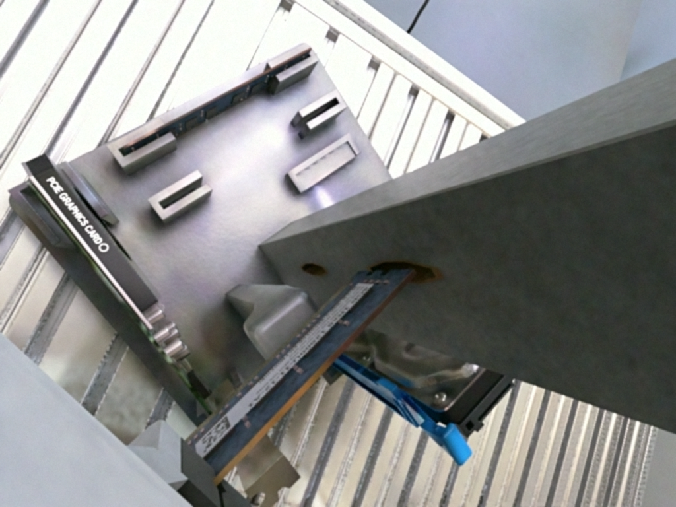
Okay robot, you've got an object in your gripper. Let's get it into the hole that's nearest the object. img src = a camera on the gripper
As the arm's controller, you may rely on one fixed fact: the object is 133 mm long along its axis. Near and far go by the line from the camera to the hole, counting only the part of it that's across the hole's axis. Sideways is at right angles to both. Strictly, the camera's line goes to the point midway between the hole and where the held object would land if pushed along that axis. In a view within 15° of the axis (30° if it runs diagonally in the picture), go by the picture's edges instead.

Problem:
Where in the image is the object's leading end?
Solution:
(384, 271)

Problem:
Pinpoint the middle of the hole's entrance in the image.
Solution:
(398, 271)

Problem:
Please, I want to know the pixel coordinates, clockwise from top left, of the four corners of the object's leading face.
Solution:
(358, 270), (414, 269), (417, 273), (360, 274)

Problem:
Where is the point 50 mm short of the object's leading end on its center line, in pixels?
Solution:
(242, 414)

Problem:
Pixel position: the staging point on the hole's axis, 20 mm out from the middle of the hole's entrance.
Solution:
(345, 315)

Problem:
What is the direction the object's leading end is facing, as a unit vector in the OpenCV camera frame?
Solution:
[0.69, -0.64, 0.34]

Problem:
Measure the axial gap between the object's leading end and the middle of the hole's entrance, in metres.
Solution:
0.0043 m

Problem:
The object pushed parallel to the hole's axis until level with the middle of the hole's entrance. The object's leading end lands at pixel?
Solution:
(395, 262)

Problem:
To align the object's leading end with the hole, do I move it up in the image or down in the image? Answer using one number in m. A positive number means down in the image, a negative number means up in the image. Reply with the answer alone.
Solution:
0.0024

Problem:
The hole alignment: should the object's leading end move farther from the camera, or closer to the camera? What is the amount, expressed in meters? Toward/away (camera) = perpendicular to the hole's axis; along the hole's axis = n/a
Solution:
Farther, 0.0023 m

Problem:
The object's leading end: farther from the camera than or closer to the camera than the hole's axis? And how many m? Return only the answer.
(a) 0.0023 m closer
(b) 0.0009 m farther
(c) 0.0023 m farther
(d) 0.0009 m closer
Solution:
a

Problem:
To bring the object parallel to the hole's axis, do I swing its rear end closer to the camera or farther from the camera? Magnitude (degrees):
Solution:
Farther, 1°

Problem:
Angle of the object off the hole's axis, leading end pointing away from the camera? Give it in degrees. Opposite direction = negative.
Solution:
1

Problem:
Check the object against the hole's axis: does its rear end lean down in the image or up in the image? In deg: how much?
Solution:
Down, 5°

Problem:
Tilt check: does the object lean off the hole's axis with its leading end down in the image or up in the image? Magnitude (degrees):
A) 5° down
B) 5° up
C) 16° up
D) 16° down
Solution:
B
